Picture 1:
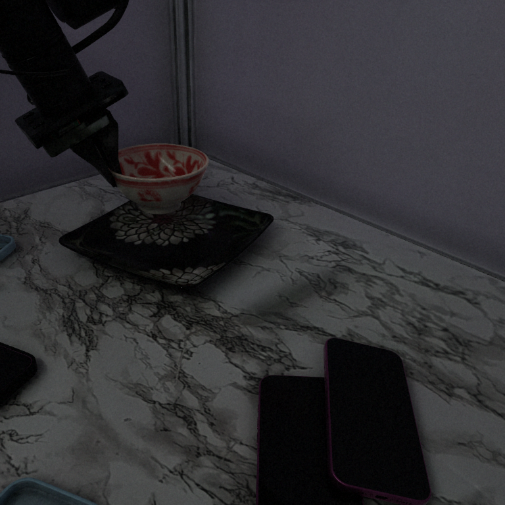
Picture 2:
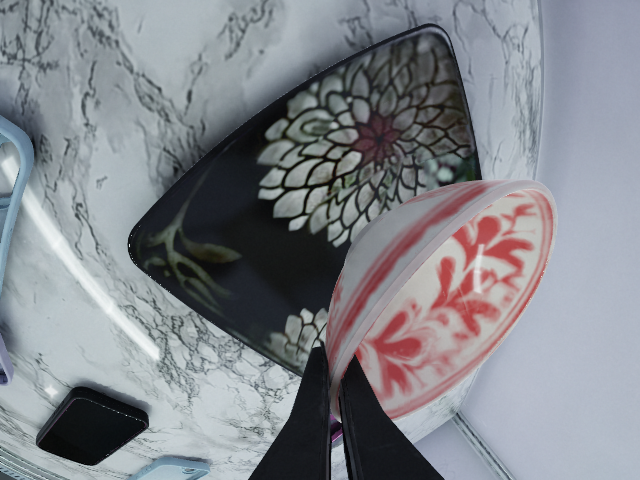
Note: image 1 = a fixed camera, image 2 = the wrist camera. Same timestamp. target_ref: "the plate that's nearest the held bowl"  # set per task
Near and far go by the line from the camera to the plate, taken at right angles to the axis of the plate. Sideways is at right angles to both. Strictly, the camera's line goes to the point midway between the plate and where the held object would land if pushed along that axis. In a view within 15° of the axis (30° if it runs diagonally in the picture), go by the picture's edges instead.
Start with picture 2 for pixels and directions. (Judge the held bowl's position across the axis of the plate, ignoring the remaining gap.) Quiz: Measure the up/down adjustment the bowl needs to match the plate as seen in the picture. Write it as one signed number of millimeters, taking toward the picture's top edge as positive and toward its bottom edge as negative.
-2.3 mm
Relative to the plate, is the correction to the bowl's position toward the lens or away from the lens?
Away from the lens
